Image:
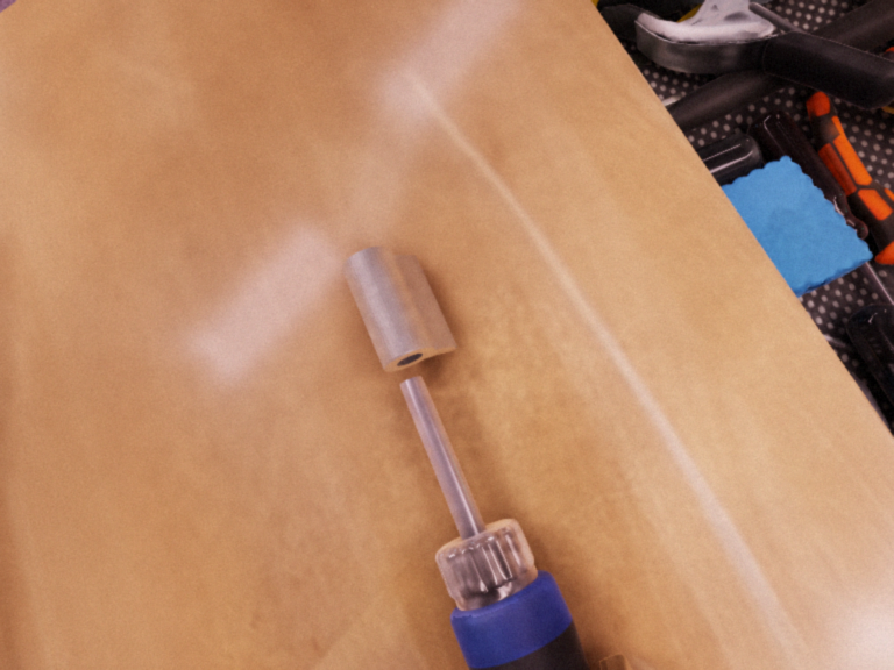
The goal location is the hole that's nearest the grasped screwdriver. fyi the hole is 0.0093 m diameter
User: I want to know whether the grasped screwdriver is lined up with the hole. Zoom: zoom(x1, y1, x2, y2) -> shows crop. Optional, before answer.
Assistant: zoom(310, 330, 460, 480)
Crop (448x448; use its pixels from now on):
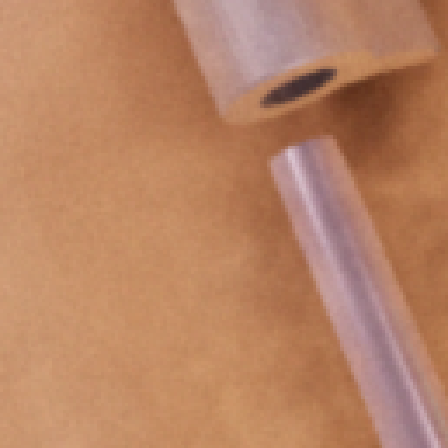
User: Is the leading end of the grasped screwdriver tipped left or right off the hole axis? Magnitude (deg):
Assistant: 0°
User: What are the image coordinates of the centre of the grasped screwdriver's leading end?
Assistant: (301, 150)
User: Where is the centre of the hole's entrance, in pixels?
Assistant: (298, 87)
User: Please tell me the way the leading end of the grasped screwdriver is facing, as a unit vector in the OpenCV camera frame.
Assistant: [-0.40, -0.88, 0.25]
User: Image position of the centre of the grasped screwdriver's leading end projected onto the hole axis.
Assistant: (321, 141)
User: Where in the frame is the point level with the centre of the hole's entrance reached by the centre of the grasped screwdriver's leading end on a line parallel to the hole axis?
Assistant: (278, 97)
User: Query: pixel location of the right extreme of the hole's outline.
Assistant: (338, 70)
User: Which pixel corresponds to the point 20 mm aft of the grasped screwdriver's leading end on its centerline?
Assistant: (372, 320)
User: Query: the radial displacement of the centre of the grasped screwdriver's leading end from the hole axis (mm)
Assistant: 2
